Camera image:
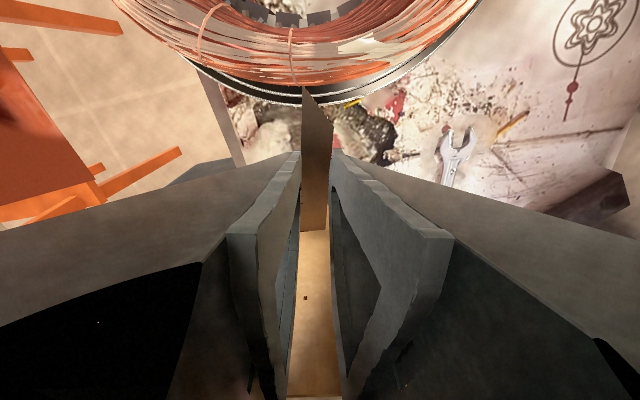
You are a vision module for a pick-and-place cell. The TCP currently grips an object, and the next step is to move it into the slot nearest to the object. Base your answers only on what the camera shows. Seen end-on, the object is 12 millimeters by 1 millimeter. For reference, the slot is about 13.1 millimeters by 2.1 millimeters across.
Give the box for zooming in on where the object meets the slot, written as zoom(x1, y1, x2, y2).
zoom(230, 150, 350, 270)
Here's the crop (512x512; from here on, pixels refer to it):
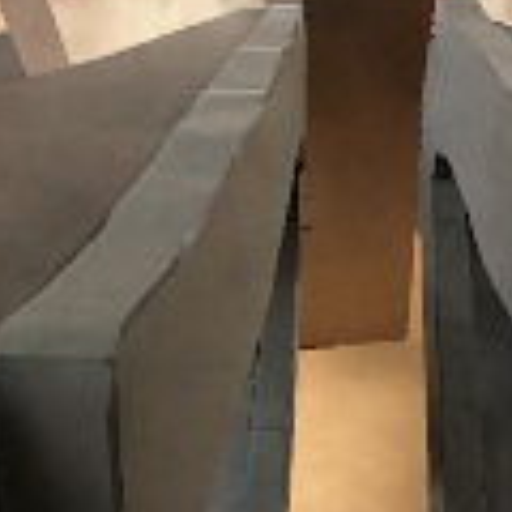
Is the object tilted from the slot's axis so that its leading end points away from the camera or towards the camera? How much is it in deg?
Away, 7°
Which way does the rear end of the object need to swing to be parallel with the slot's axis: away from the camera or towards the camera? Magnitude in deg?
Away, 7°
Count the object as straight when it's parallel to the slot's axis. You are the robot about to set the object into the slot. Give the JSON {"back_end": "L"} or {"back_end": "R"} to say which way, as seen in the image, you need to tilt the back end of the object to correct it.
{"back_end": "L"}
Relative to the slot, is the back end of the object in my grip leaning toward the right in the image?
Yes
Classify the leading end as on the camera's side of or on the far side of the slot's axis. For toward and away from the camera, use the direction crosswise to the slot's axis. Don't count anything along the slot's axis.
Camera's side
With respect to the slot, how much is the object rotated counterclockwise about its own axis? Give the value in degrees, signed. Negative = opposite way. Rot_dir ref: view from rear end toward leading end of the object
4
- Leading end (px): (350, 339)
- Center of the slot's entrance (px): (334, 339)
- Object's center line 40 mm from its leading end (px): (358, 46)
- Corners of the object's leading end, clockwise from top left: (294, 337), (406, 333), (407, 340), (294, 345)
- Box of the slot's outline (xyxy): [276, 326, 392, 353]
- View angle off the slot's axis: 40°
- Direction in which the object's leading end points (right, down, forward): [-0.04, 0.66, 0.75]
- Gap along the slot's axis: 4.0 mm
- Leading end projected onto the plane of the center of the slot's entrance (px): (357, 361)
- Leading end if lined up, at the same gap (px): (326, 317)
